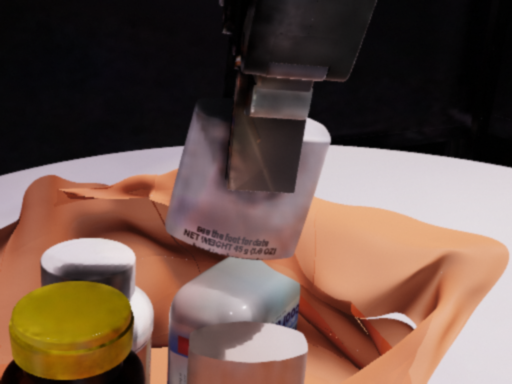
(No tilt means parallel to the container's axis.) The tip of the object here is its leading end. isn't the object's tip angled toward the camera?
no

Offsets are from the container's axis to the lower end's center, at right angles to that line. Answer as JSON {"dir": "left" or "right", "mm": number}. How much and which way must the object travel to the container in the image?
{"dir": "right", "mm": 9.1}

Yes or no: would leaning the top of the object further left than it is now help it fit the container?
yes

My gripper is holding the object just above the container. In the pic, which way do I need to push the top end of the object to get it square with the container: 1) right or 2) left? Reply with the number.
2

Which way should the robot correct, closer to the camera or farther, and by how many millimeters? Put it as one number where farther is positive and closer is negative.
-18.6 mm
